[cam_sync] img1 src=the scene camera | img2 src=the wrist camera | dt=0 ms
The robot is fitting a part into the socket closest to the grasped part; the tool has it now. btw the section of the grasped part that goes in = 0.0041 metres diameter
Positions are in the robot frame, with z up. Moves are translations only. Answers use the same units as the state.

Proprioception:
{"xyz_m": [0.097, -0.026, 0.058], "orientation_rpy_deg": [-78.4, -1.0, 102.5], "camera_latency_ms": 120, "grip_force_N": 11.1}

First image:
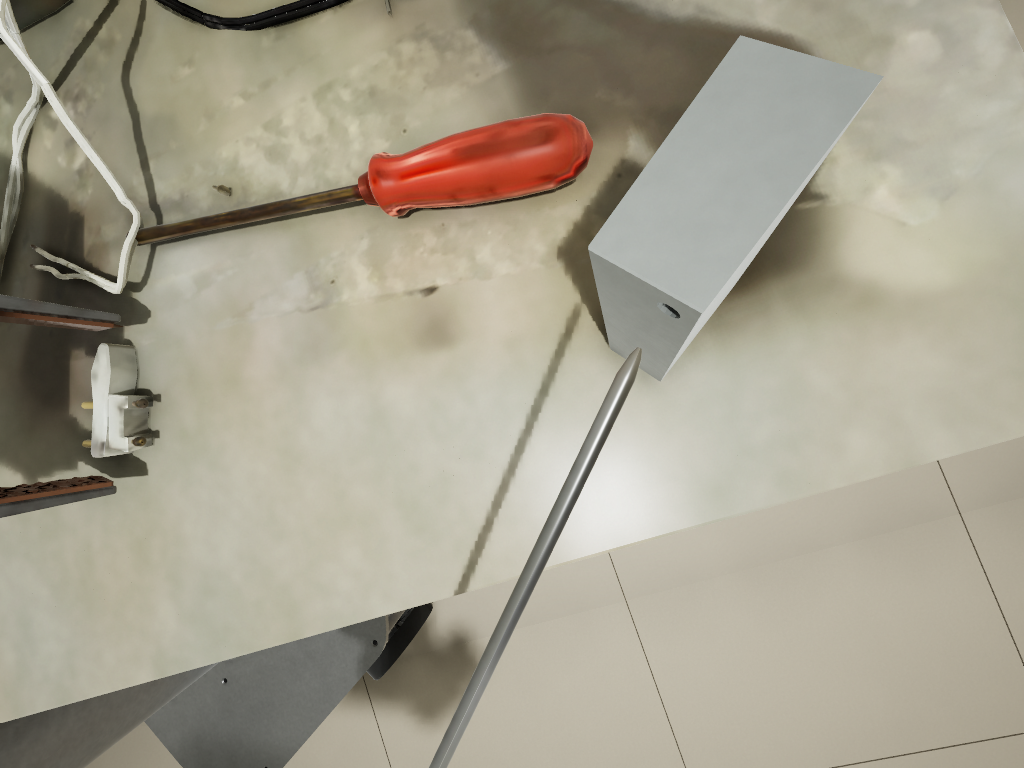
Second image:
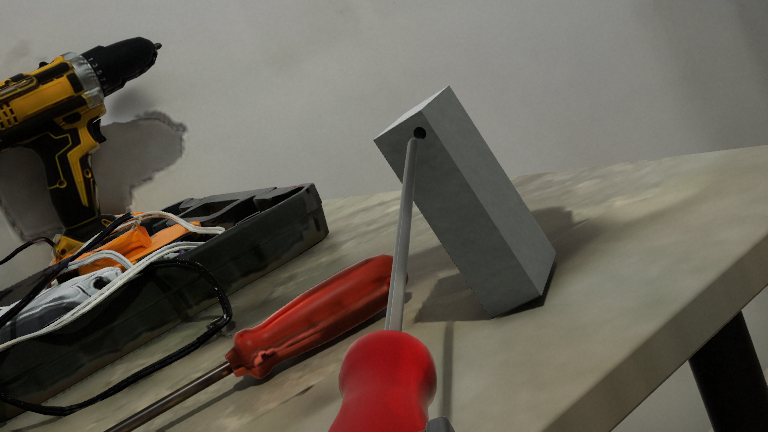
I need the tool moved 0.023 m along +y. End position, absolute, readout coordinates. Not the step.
[0.097, -0.003, 0.058]
